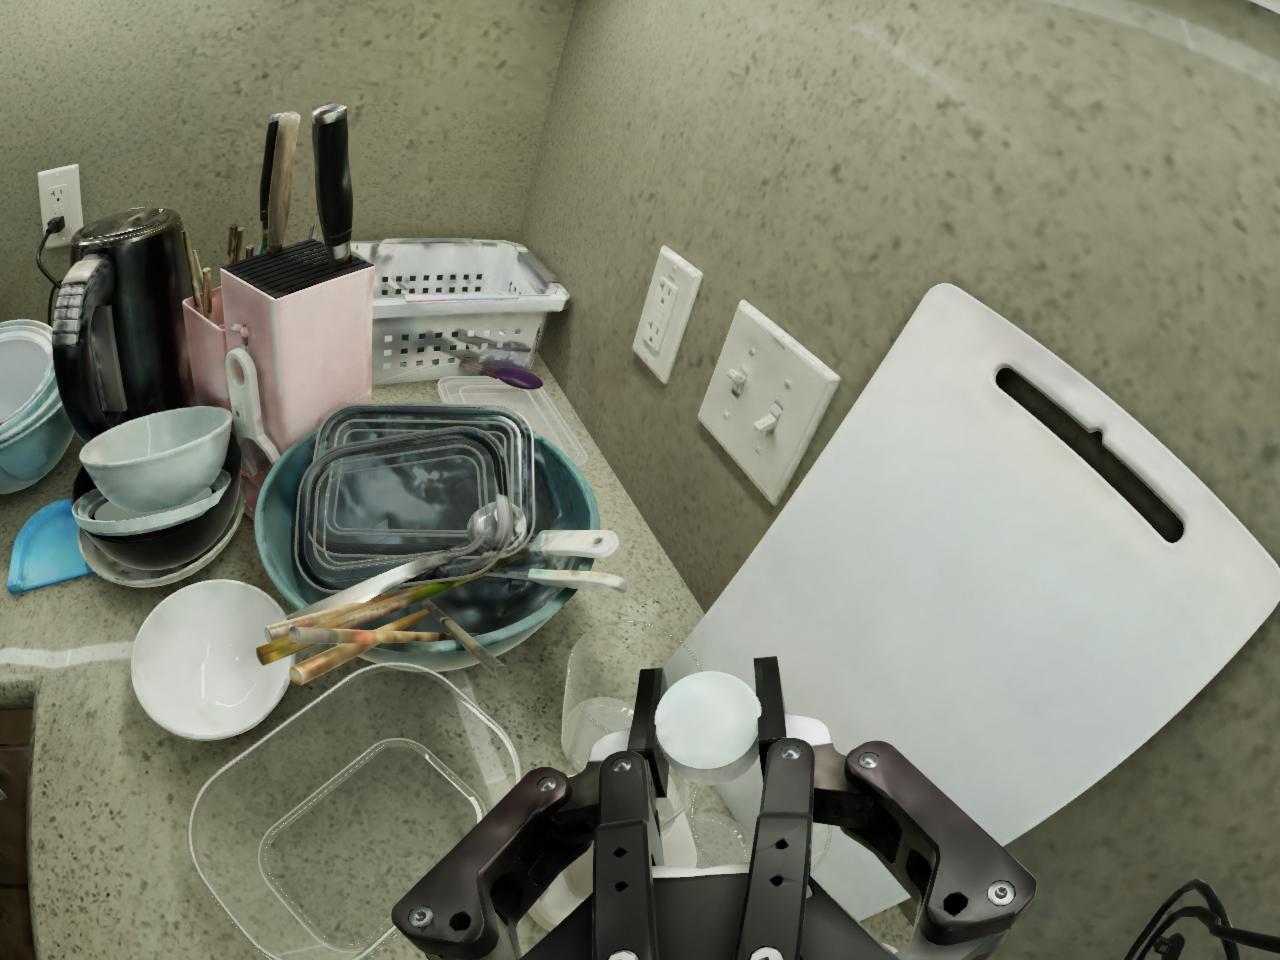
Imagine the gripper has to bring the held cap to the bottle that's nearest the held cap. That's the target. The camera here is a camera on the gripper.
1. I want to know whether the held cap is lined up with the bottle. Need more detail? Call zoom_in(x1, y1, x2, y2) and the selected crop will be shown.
zoom_in(560, 610, 820, 870)
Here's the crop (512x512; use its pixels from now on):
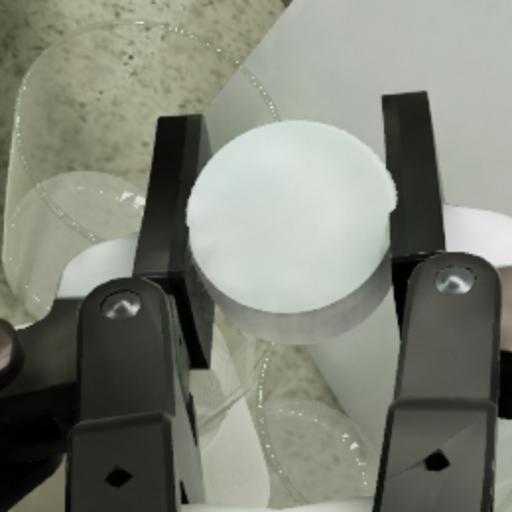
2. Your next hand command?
Tilt the held cap's tail end 25.8° right and 7.0° toward the top of the picture, pivoting on its lower end. Shift the held cap 6 mm left and 3 mm toward the bottom of the picture. Then guide it straight on.
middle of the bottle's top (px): (191, 351)
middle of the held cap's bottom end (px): (300, 250)
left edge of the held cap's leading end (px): (201, 255)
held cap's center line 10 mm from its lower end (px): (294, 229)
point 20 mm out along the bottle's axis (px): (225, 309)
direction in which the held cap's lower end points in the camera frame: [0.19, 0.68, 0.70]
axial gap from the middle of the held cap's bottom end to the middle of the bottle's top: 38 mm
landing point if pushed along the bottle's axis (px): (224, 339)
